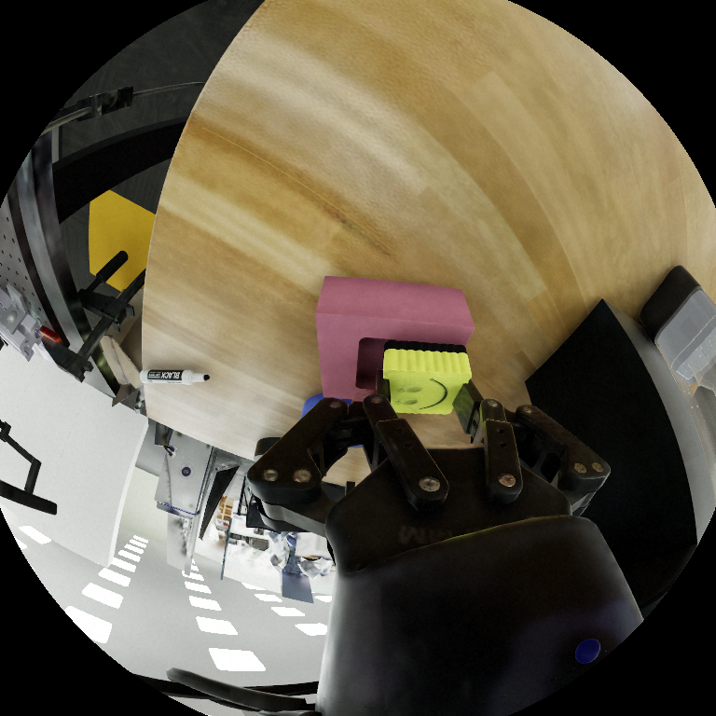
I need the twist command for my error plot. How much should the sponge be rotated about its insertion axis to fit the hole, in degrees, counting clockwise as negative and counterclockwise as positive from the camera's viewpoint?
-4°
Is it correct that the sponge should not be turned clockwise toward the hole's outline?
No
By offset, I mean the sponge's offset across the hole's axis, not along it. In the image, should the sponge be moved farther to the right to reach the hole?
No
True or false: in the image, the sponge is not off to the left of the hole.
True
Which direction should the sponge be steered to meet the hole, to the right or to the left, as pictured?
It should be steered to the left.
